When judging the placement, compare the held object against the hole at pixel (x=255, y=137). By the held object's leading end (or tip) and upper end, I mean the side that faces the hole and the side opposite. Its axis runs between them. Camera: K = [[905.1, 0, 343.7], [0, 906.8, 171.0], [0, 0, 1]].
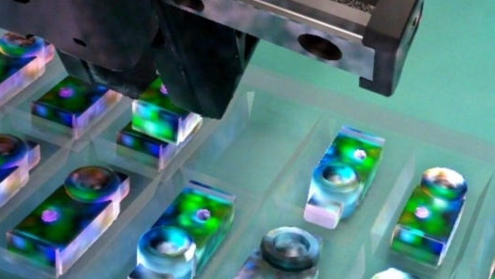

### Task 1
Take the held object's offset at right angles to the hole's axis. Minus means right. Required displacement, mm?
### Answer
-18 mm
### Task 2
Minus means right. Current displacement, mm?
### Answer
18 mm
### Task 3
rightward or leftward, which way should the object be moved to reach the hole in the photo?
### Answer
rightward
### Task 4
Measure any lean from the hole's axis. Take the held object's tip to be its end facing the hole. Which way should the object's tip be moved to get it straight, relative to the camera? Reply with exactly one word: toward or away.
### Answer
toward
